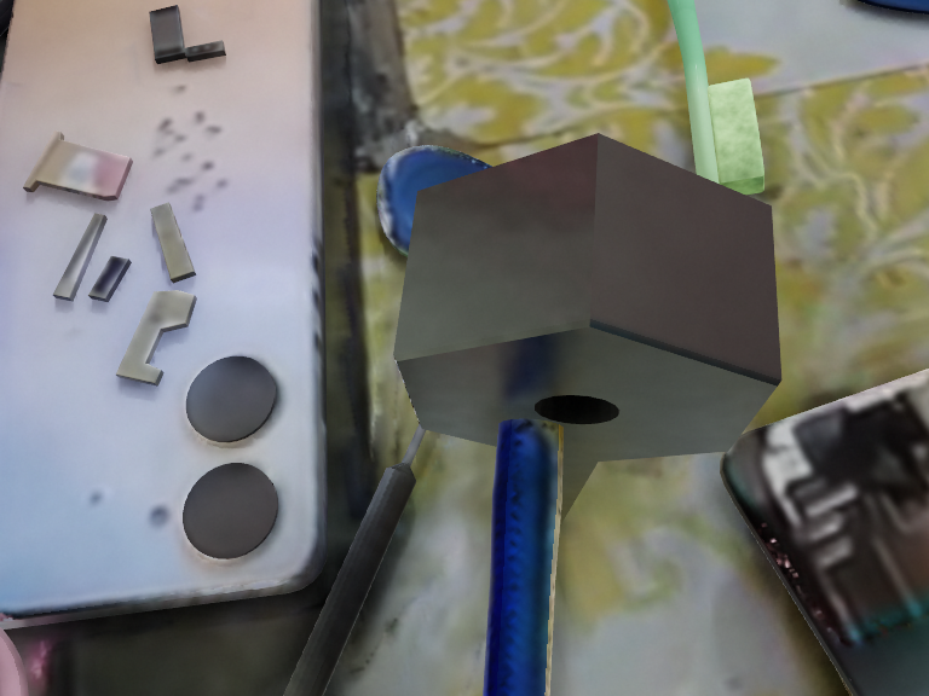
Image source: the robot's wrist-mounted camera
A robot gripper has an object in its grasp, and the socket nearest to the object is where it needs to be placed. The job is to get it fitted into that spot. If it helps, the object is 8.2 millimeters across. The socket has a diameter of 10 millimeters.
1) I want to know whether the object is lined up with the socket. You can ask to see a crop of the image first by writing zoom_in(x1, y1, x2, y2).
zoom_in(380, 316, 760, 696)
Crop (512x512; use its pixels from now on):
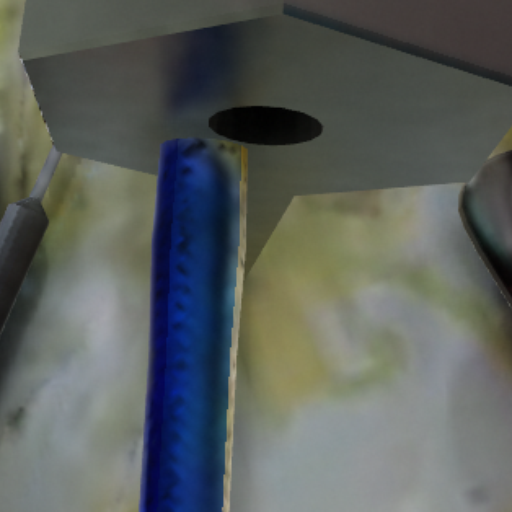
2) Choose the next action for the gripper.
Swing the object's back end 5 deg closer to the camera, pivoting on its leading end. Move the object 5 mm right and 3 mm closer to the camera. Then guide it straight in.
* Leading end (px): (203, 148)
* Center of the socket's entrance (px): (265, 126)
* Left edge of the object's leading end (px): (159, 146)
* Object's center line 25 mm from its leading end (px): (187, 440)
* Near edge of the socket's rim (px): (267, 106)
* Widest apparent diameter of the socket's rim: 115 px
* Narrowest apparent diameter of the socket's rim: 39 px
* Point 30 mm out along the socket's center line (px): (247, 492)
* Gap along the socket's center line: 1 mm
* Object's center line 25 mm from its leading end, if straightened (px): (183, 439)
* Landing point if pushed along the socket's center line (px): (204, 135)
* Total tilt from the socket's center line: 5 deg
